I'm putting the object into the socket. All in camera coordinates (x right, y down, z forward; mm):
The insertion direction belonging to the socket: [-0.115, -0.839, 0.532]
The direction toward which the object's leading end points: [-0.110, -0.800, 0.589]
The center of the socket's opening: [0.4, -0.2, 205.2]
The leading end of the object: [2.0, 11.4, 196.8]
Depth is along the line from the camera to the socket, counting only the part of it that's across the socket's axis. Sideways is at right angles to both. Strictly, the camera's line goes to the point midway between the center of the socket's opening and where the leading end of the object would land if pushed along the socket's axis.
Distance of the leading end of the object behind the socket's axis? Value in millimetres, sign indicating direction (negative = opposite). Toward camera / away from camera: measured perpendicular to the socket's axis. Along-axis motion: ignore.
-0.9
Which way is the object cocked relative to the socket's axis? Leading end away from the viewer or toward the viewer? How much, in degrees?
3.9° away
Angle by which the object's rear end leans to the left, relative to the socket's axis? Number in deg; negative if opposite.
-0.1
